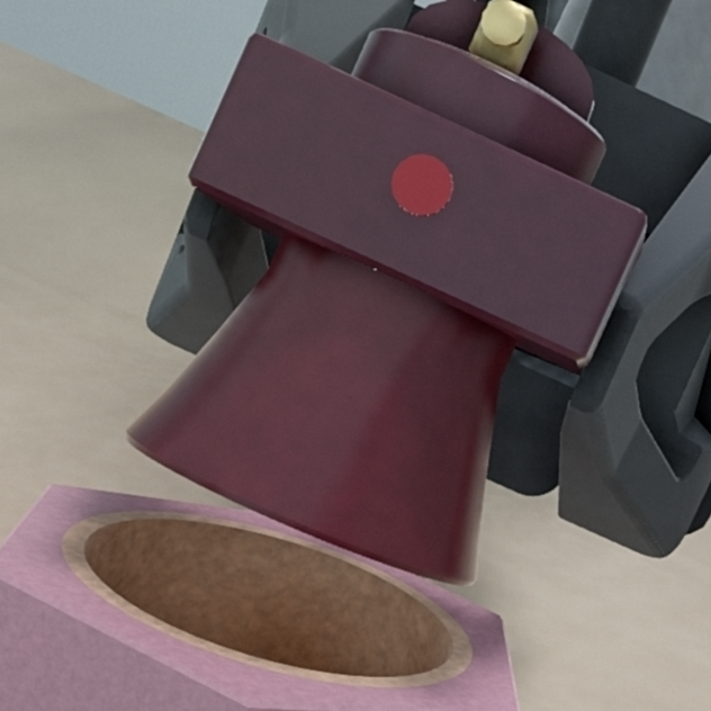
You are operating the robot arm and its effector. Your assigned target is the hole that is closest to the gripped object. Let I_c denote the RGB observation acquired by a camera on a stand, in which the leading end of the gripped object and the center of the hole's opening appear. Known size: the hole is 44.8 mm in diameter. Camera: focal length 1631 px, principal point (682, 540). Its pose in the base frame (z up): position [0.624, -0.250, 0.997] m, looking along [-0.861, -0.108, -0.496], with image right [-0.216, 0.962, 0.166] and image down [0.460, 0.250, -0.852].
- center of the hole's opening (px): (275, 593)
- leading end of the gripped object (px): (303, 510)
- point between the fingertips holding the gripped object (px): (410, 266)
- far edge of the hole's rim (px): (291, 541)
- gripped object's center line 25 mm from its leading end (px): (389, 318)
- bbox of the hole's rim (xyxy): [83, 519, 453, 677]
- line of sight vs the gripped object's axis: 84.2°
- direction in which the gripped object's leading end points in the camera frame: [-0.41, 0.91, 0.03]
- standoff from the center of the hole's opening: 11.0 mm
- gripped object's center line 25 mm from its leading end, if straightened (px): (367, 312)
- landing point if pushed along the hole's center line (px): (276, 594)
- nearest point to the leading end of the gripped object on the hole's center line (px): (302, 509)
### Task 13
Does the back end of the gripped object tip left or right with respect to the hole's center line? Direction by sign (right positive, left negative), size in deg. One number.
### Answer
6.0
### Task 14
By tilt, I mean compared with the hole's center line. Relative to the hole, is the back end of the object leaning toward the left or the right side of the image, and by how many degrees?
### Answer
Toward the right side, 6.0 degrees
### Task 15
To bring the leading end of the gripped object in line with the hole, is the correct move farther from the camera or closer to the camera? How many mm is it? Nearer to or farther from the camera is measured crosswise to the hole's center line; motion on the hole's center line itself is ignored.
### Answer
0.1 mm farther
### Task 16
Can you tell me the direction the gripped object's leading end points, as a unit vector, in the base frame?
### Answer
[0.49, -0.17, -0.86]
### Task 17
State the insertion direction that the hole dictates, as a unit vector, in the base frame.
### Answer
[0.31, -0.13, -0.94]
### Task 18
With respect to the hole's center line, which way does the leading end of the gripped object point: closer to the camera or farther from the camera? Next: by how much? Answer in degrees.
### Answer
9.8° closer
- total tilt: 11.5°
